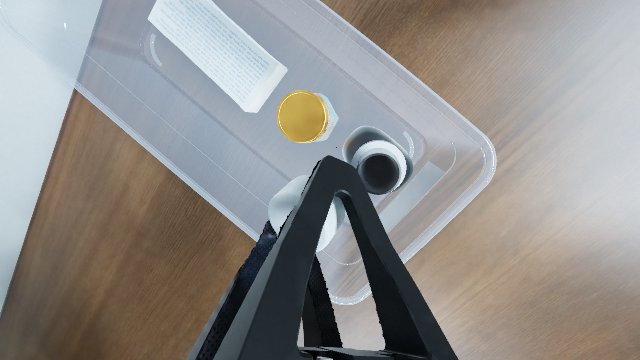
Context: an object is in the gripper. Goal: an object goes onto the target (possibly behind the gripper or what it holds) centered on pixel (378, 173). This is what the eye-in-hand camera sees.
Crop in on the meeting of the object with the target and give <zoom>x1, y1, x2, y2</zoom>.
<zoom>240, 110, 480, 350</zoom>
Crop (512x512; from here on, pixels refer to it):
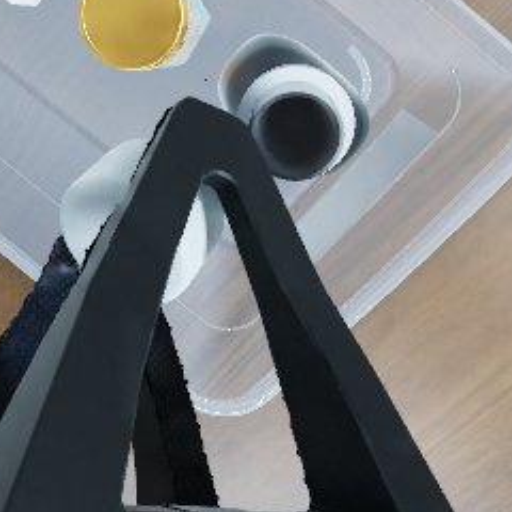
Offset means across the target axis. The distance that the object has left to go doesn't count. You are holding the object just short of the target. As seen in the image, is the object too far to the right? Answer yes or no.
No
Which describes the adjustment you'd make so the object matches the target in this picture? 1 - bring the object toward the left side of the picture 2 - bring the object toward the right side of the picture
2
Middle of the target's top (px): (295, 135)
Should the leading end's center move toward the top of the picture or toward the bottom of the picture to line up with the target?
Up
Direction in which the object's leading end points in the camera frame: [0.46, -0.46, 0.76]
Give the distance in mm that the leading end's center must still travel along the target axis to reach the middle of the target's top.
Can't tell exactly when looking along the axis: probably 11 to 24 mm. A look from the side would settle it.
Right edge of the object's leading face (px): (225, 217)
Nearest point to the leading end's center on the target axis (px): (296, 152)
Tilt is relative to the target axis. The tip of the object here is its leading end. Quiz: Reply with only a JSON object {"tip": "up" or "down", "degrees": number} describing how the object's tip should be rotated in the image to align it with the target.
{"tip": "down", "degrees": 16}
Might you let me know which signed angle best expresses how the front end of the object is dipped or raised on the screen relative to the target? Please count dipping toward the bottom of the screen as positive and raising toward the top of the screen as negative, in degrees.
-16°
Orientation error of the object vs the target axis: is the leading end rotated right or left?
Right
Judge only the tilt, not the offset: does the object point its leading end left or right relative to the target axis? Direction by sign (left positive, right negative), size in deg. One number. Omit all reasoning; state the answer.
-16
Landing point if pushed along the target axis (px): (176, 178)
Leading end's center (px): (159, 200)
